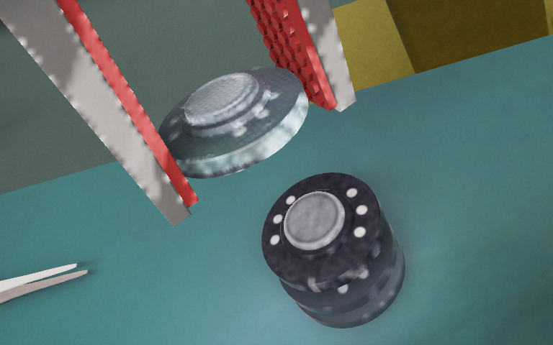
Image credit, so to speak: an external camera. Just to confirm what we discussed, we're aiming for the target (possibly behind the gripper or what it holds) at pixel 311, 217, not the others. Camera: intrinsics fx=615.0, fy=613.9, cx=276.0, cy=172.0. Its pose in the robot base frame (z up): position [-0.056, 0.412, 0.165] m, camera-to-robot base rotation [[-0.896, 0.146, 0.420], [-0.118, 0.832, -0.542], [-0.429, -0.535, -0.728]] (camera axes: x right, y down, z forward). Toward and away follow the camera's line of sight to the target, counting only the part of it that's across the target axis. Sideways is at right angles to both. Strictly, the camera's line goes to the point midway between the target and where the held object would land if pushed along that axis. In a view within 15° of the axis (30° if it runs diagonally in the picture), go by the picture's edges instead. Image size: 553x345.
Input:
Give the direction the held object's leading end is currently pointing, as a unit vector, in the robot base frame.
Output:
[0.04, 0.26, -0.96]
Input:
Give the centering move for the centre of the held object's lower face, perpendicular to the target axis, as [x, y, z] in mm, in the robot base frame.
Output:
[-3.0, 2.8, 0.0]
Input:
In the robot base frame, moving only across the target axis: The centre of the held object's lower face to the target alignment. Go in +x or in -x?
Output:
-x
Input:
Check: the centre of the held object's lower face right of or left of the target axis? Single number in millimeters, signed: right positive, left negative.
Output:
-0.7
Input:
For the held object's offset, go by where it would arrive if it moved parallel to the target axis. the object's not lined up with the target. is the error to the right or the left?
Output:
to the left
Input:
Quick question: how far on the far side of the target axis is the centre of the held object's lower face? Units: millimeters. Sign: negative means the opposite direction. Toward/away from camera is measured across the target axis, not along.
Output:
+4.1
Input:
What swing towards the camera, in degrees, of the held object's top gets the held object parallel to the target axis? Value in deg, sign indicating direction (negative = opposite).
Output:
+11
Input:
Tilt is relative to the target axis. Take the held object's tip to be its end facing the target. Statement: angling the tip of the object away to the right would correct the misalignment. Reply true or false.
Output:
true
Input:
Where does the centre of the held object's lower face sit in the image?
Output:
(235, 127)
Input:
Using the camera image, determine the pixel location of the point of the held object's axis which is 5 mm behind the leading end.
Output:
(227, 110)
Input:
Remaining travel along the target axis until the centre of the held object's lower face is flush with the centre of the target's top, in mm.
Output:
39.4 mm
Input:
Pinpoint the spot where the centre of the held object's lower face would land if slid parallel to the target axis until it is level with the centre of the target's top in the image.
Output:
(302, 210)
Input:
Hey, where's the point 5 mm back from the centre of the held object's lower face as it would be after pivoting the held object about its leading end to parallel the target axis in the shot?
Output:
(225, 114)
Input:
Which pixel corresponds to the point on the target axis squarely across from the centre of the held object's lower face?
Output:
(245, 135)
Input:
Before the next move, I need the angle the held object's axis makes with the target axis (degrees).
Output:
15
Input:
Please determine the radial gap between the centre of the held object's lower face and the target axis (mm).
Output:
4.2
